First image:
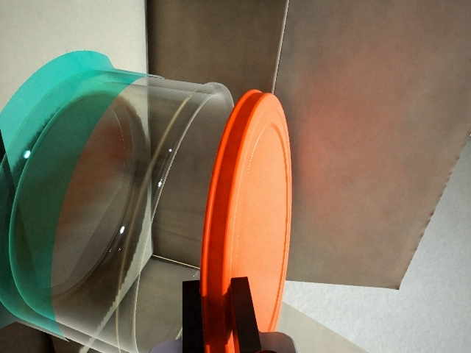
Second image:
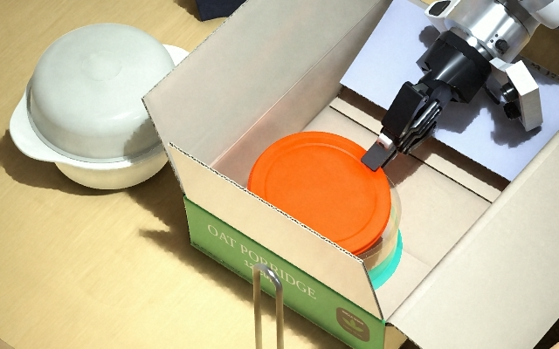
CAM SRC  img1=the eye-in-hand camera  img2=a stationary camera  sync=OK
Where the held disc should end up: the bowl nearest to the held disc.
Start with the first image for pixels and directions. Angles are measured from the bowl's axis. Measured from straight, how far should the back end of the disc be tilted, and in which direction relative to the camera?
9°, away from the camera
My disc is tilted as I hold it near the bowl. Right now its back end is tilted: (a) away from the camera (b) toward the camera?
b
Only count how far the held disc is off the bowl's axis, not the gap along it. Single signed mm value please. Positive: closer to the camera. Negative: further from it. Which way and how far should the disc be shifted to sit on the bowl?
17.3
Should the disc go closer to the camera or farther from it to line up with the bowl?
Closer
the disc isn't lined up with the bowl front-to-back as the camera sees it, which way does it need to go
forward, toward the camera
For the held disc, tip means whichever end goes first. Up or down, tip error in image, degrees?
Down 9°
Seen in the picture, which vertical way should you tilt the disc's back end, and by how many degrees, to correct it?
Down, 9°
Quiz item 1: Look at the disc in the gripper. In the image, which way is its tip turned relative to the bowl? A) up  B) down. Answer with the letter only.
B
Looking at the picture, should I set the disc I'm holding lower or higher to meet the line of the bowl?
lower
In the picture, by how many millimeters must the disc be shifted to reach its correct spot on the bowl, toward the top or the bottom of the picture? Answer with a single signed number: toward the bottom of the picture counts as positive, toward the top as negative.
+2.5 mm
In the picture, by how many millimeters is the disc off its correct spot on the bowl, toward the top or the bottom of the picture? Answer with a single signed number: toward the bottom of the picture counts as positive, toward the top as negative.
-2.5 mm
